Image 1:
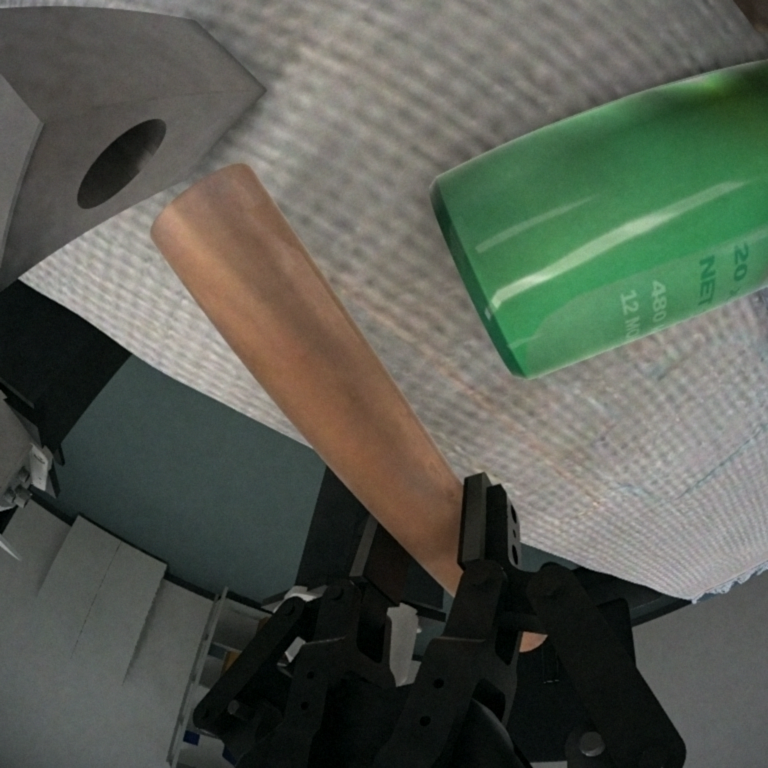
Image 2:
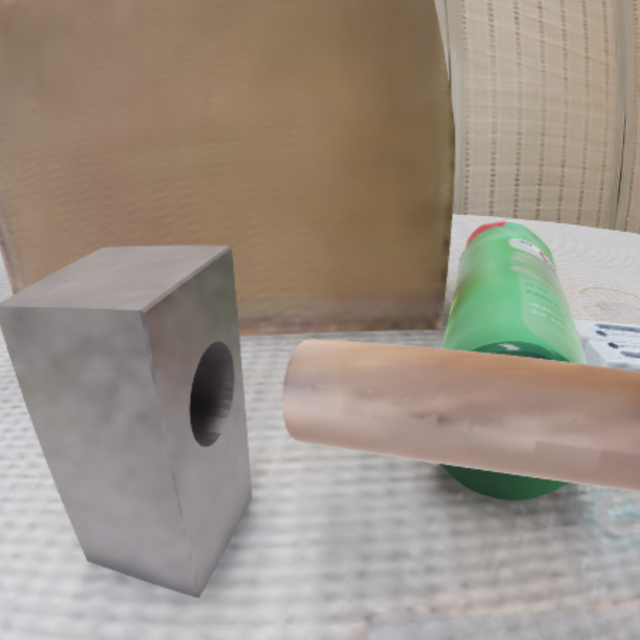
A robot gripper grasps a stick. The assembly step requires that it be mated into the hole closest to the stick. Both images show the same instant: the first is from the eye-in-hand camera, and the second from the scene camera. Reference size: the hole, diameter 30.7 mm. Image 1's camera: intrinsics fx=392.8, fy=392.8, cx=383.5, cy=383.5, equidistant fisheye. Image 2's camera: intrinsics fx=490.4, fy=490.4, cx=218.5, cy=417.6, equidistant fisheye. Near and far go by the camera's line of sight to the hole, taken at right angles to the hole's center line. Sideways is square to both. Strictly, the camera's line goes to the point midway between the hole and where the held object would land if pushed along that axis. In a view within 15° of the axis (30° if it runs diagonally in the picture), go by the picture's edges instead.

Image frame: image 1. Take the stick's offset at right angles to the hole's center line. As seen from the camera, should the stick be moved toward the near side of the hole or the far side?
far

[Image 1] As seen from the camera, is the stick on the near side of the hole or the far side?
near
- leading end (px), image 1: (196, 197)
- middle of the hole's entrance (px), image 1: (122, 164)
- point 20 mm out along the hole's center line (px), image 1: (169, 213)
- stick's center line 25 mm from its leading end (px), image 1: (252, 277)
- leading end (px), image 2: (301, 390)
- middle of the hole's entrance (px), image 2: (214, 394)
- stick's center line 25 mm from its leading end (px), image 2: (387, 399)
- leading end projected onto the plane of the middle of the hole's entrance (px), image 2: (226, 380)
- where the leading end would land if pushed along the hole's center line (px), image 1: (139, 137)
